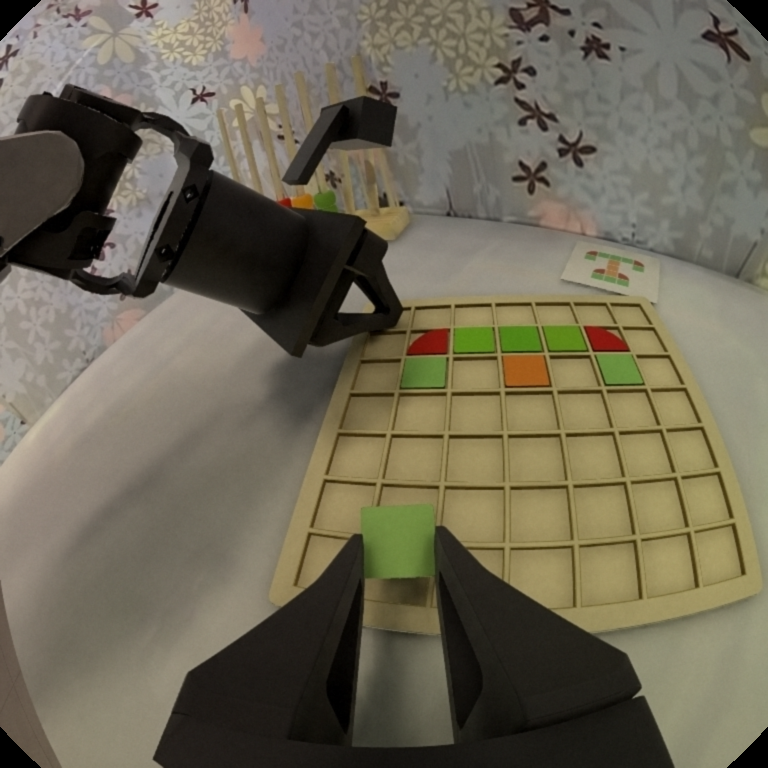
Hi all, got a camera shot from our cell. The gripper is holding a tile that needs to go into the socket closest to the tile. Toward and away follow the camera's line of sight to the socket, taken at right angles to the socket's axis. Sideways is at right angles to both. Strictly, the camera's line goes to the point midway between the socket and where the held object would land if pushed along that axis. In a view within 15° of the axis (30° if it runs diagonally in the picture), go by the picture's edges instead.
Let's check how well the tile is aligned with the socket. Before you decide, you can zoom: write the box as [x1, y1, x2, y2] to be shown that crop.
[290, 500, 440, 650]
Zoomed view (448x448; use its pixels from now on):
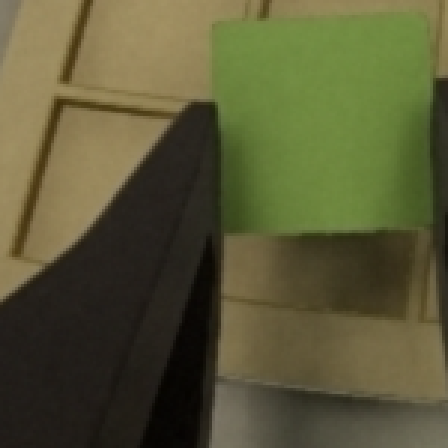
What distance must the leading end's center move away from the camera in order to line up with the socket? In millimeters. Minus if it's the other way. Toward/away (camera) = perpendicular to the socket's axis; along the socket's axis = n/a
-0.8
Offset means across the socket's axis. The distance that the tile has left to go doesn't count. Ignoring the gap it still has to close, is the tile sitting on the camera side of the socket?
No
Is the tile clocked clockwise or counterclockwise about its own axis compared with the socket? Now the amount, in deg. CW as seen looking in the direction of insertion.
Counterclockwise, 9.2°
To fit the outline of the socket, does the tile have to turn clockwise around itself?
Yes
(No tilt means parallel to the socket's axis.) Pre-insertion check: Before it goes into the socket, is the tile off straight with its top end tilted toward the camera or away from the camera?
Its top end is tilted 12.8° toward the camera.
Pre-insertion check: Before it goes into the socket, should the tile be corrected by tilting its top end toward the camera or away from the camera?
Its top end should be tilted 12.8° away from the camera.
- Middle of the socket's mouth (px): (316, 216)
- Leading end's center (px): (324, 127)
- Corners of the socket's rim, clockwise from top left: (239, 121), (425, 136), (402, 316), (204, 292)
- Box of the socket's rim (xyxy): [204, 121, 425, 316]
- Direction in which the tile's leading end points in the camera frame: [0.10, 0.54, 0.83]
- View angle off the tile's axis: 8.3°
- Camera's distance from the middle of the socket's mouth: 15.0 cm
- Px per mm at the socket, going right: 7.4
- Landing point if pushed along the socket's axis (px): (356, 187)
